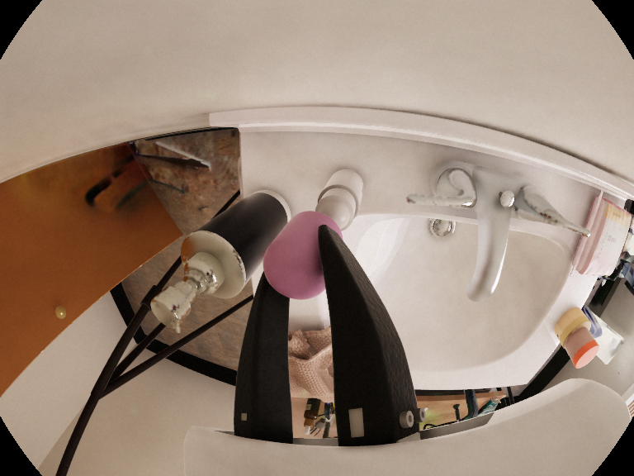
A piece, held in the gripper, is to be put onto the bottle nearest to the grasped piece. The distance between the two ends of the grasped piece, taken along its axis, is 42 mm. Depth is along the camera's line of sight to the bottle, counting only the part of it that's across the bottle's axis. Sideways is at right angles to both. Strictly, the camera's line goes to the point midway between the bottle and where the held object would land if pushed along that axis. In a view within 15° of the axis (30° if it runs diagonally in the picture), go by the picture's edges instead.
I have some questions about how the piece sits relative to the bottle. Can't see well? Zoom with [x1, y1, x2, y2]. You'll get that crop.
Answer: [280, 180, 390, 290]
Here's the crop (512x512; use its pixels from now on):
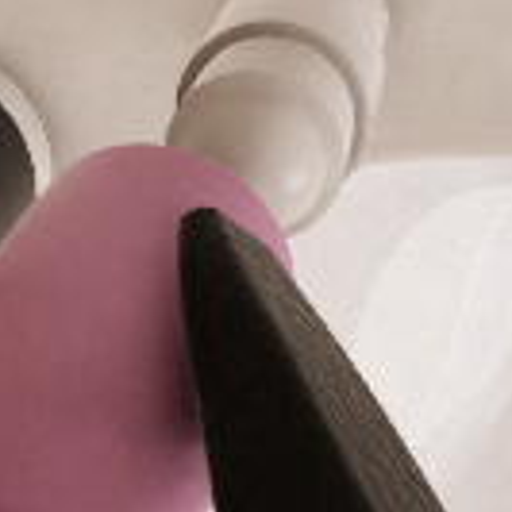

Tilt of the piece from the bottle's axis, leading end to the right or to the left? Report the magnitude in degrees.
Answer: Right, 1 deg

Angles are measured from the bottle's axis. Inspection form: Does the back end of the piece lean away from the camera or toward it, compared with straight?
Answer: The back end leans 5° away from the camera.

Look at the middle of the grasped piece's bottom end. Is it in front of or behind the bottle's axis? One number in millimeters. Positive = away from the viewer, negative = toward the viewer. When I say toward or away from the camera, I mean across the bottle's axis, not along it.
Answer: 2.5

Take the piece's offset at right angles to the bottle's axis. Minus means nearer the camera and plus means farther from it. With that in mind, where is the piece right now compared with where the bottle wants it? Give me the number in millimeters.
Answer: +2.5 mm

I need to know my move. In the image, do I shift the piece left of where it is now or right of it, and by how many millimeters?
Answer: Right of it, 5.7 mm

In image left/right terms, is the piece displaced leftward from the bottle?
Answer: Yes
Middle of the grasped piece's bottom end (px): (157,271)
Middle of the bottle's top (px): (243,183)
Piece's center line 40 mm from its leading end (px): (55,454)
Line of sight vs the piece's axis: 33 deg
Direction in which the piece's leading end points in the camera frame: [0.25, -0.47, 0.84]
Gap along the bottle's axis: 34.0 mm
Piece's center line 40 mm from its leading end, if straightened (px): (73,436)
